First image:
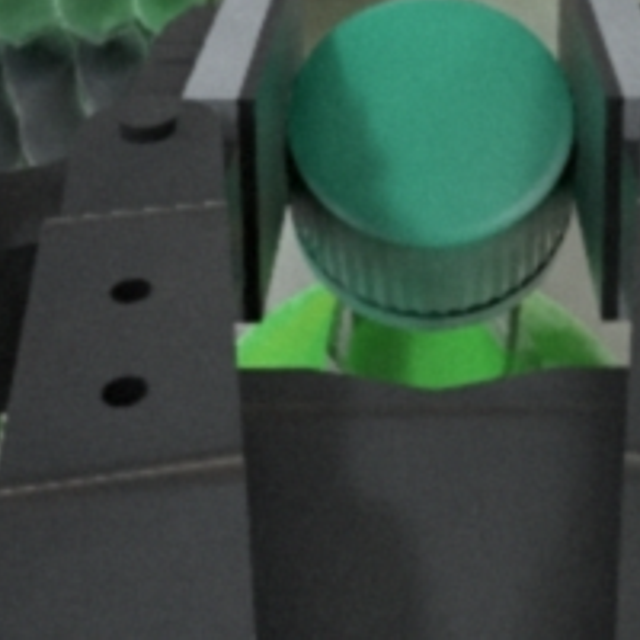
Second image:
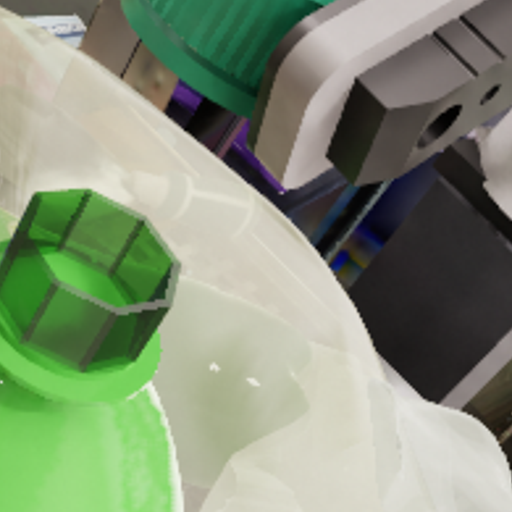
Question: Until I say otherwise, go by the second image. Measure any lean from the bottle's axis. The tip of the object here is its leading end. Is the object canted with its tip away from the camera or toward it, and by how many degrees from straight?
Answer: Tip toward the camera, 2°

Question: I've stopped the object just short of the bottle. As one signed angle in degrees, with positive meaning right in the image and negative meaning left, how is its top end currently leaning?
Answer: 2°

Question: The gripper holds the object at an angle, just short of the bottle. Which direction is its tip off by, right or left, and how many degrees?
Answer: Left, 2 degrees

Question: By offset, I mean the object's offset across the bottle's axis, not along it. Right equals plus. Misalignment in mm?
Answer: 1.2 mm

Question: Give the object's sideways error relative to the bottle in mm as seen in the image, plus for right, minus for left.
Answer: +1.2 mm

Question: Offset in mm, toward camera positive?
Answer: -2.7 mm

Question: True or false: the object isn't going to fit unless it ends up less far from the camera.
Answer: True
